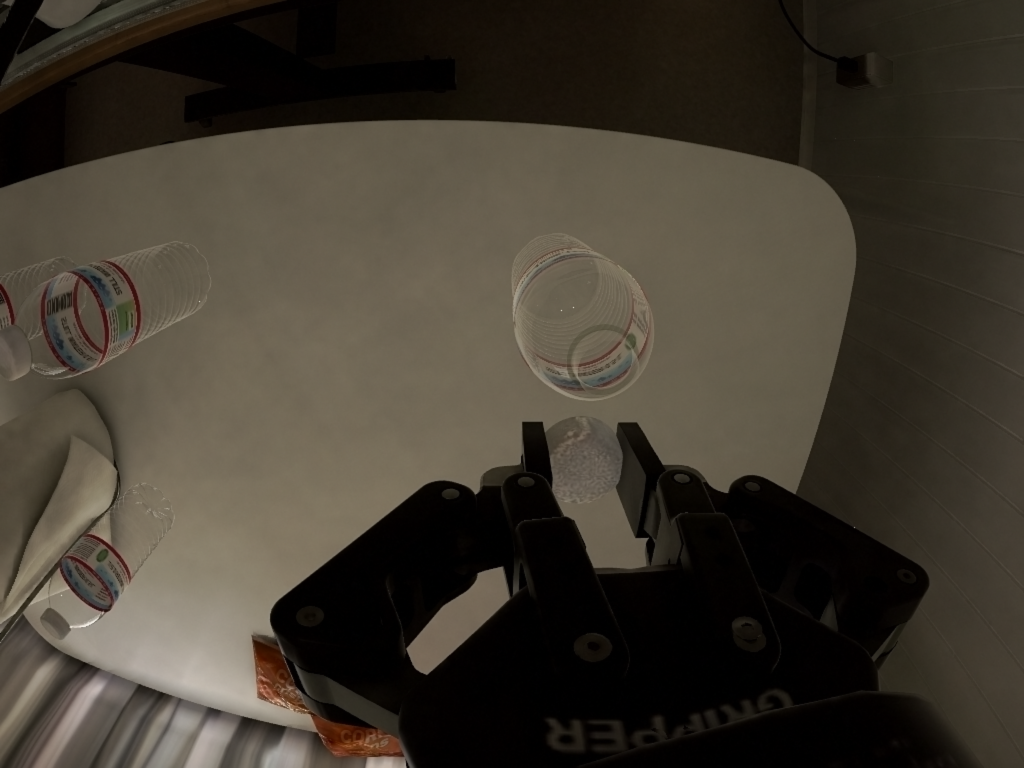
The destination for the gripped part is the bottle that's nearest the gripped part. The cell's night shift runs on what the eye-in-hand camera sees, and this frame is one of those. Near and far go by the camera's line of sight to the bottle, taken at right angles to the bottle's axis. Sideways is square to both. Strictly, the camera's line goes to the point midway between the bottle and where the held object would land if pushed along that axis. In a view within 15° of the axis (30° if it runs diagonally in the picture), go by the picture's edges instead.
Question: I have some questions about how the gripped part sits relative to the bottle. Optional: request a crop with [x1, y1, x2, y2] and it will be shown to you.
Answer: [430, 230, 740, 540]
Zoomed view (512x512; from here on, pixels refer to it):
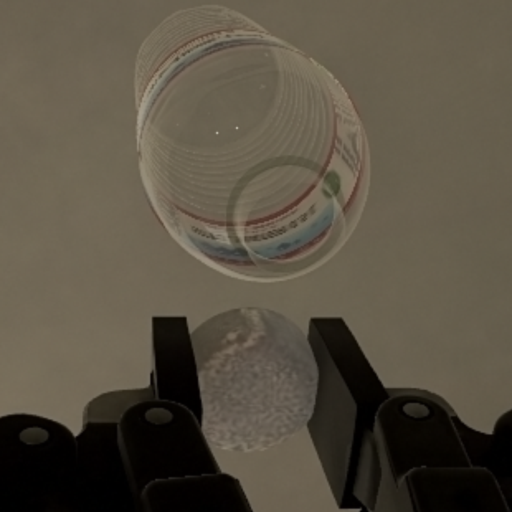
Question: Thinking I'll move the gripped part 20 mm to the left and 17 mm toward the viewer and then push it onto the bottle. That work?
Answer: No. That move goes the wrong way. Move the gripped part 20 mm to the right and 17 mm toward the viewer. Then slide it straight on.
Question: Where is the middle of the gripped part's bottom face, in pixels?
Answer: [244, 367]
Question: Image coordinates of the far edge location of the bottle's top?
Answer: [311, 276]
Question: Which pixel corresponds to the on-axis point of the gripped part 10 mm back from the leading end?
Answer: [251, 394]
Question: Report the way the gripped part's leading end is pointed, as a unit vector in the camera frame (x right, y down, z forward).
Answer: [-0.02, -0.39, 0.92]
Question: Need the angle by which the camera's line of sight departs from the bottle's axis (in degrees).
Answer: 24.0
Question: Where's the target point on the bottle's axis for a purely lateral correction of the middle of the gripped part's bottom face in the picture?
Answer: [312, 262]
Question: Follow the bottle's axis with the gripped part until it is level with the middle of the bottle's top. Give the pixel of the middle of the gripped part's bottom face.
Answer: [234, 330]
